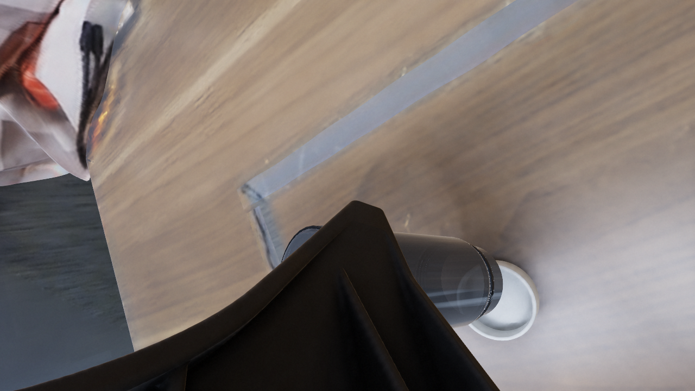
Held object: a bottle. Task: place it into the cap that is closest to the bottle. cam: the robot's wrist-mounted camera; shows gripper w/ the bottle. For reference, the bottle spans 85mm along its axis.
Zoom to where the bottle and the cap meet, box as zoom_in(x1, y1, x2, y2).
zoom_in(370, 151, 610, 391)
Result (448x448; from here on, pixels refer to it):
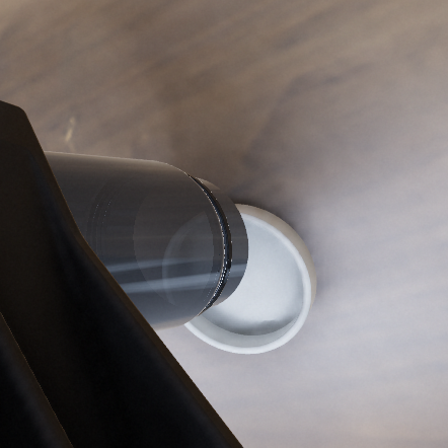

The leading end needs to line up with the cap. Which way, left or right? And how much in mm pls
7 mm right

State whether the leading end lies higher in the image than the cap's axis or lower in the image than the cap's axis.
Higher

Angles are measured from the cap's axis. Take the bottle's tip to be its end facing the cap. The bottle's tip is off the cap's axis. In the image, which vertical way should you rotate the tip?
Up

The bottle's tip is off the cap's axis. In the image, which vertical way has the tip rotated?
Down
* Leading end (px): (187, 242)
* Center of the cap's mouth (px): (232, 282)
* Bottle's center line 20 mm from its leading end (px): (134, 243)
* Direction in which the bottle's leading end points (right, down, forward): [0.76, 0.12, 0.64]

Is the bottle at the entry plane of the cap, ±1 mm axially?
No
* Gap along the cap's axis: 17 mm
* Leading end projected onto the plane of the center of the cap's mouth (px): (205, 226)
